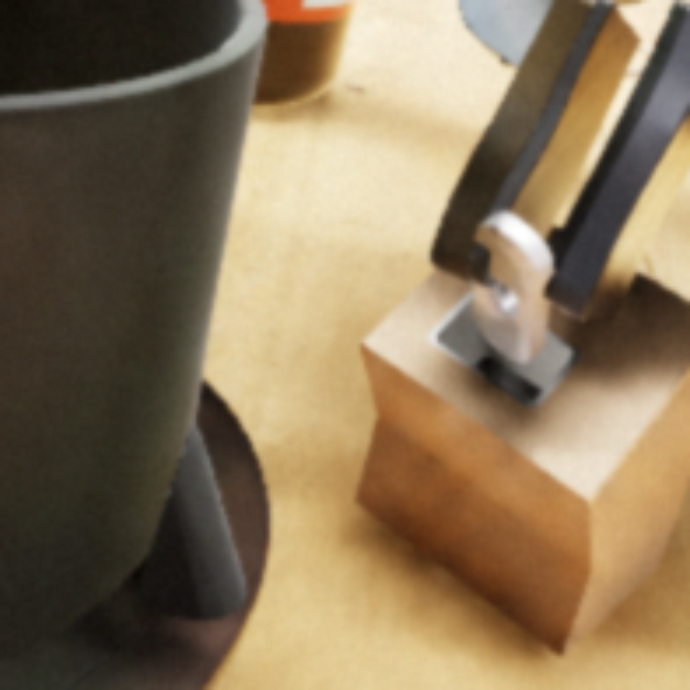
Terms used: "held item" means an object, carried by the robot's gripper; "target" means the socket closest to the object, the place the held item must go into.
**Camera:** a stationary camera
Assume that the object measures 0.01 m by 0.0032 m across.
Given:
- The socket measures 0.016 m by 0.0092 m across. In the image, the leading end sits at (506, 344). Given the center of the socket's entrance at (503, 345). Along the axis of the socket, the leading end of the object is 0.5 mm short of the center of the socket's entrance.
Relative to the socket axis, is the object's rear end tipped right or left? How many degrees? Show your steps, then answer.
Leading end at (506, 344)
20 mm back along its center line: (514, 250)
If it were straight, that would be at (496, 243)
The difference has a component of 17.0 px right
At about 8.82 px/mm, that's 17.0 / 8.82 = 1.9 mm
Its rear end leans asin(1.9 / 20) = 5° that way, so its leading end points left
So: right, 5°
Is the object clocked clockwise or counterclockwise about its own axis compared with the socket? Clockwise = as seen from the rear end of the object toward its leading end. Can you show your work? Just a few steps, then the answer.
Across its leading end, its midline runs from (484, 324) to (529, 363)
Matched to the socket, that would run from (483, 326) to (531, 361)
So it's rolled about 5° clockwise
So: clockwise
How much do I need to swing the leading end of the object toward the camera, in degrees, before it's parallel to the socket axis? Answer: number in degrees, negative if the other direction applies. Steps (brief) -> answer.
If it were straight, the object would be seen about 34° from end-on
It's seen about 31° from end-on
Its rear end leans 34 - 31 = 3° toward the camera, so its leading end points away from the camera
So: +3
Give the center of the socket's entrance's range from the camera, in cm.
14.8 cm
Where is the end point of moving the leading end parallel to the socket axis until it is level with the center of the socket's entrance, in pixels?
(507, 346)
